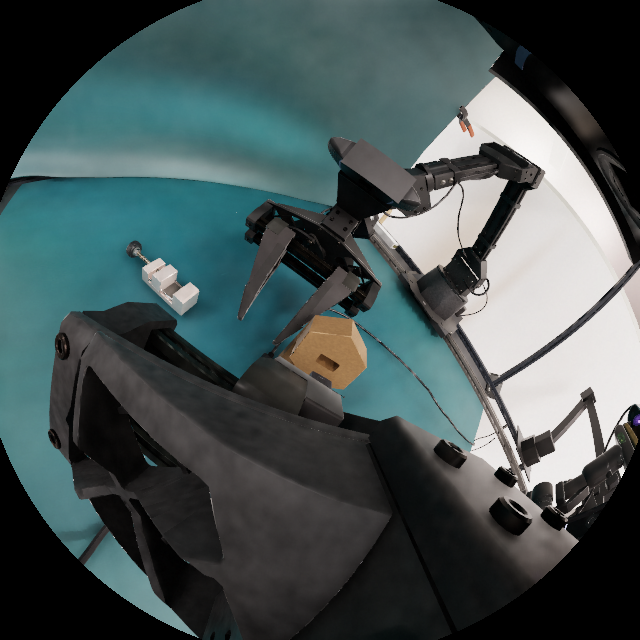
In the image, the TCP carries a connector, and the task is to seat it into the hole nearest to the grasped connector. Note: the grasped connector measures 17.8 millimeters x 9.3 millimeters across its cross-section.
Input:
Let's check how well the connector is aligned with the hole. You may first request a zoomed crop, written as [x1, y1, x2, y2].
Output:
[260, 320, 360, 420]
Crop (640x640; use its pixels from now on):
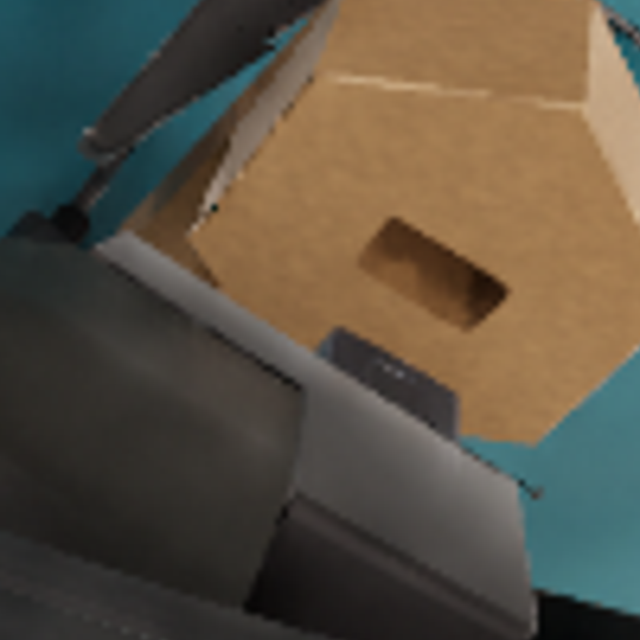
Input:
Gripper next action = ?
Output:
Tilt the connector's rear end 3° left and 8° farther from the camera, pivoting on its leading end. Move the connector 3.3 mm right. Then push it straight in.
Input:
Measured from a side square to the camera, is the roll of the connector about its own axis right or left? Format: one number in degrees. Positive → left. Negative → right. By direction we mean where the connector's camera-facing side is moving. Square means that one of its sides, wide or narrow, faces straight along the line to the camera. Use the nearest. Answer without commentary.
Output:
-27
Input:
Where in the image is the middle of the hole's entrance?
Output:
[432, 276]
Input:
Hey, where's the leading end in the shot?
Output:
[379, 383]
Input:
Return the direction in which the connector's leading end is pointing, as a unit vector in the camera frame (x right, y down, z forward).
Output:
[0.08, -0.35, 0.93]
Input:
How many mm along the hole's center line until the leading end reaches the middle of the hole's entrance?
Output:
21.5 mm
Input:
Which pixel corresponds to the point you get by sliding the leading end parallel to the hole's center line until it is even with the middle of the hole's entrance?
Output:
[407, 270]
